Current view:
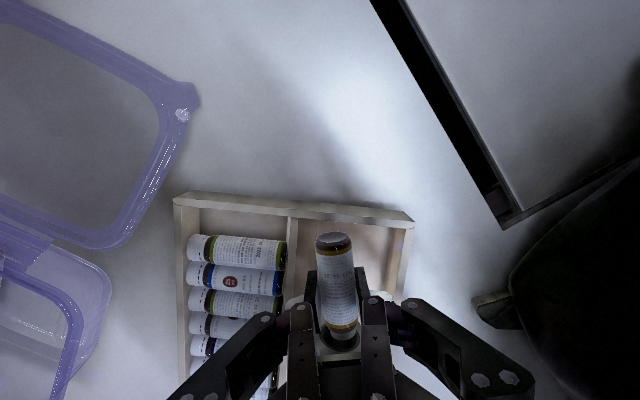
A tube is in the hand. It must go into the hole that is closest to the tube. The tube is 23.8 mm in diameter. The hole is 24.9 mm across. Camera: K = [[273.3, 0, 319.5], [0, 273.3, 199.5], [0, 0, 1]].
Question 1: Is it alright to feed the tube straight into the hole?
No. Tilt the tube's rear end 13° to the right, pivoting on its leading end. Shift the tube 1.9 mm to the left and 2.4 mm toward the viewer. Then push it straight in.
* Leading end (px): (343, 331)
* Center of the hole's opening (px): (339, 335)
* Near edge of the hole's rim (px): (337, 348)
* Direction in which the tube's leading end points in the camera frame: [0.12, 0.97, 0.23]
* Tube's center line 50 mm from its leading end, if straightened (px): (352, 267)
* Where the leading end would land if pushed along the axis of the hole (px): (342, 333)
